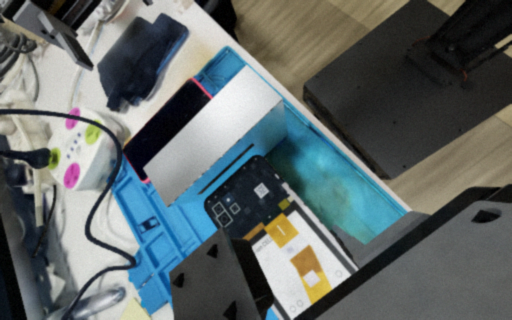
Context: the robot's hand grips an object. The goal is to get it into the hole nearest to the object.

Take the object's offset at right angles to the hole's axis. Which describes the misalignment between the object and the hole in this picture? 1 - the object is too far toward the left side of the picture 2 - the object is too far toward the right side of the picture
1
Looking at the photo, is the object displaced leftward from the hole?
Yes
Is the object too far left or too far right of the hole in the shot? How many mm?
Left, 1.6 mm
